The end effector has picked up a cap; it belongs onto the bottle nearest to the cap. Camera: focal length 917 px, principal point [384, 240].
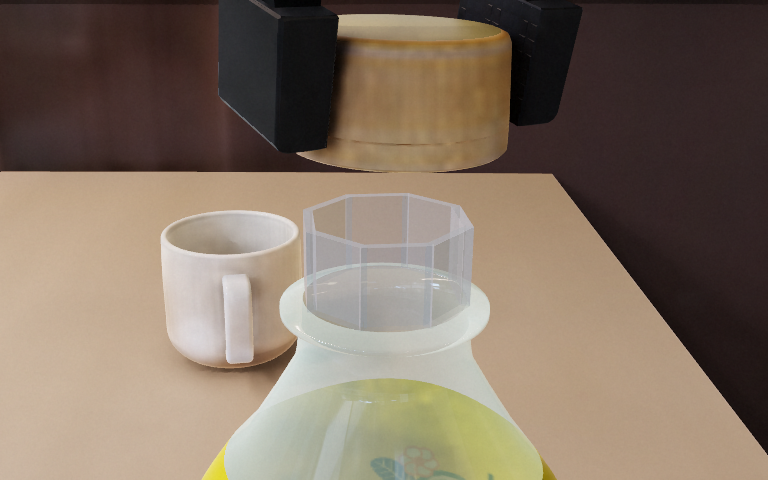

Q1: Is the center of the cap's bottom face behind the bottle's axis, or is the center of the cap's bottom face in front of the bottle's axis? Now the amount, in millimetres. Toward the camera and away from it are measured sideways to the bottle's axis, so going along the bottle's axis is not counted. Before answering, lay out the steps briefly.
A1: Bottom at [395, 143], bottle at [386, 217]
Gap along the axis ≈ 11.7 mm
Pushed straight on, it lands at [393, 221]
Its miss has a component of 3.6 px toward the viewer
Scale that way ≈ 2.21 px/mm
Offset = 3.6 / 2.21 = 1.6 mm
So: In front, 1.6 mm
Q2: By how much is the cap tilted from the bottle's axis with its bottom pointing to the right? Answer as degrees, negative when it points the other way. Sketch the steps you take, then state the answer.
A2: Bottom at [395, 143]
10 mm back along its center line: [397, 72]
If it were straight, that would be at [396, 72]
The difference has a component of 1.1 px to the right
At about 7.25 px/mm, that's 1.1 / 7.25 = 0.2 mm
Its tail end leans asin(0.2 / 10) = 1° that way, so its bottom points to the left
So: -1
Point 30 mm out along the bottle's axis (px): [390, 9]
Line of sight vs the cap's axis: 76°
